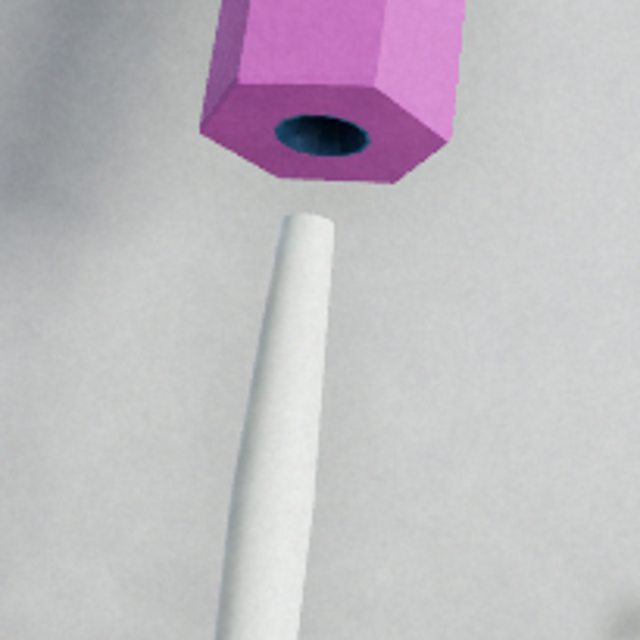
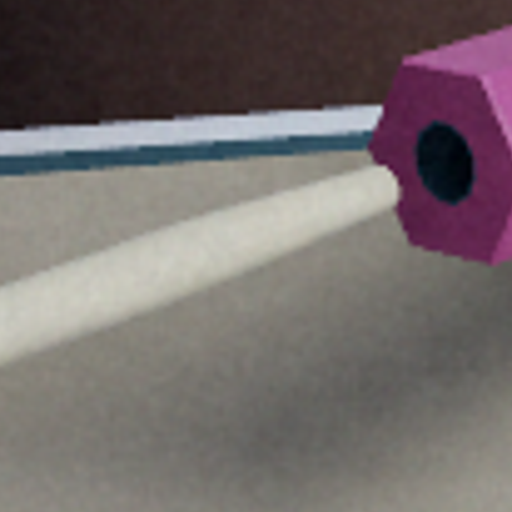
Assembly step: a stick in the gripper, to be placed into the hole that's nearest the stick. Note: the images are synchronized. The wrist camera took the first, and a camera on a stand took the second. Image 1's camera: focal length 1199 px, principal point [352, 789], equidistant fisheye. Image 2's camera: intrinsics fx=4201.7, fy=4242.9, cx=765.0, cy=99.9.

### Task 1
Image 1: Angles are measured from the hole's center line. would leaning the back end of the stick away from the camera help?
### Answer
no
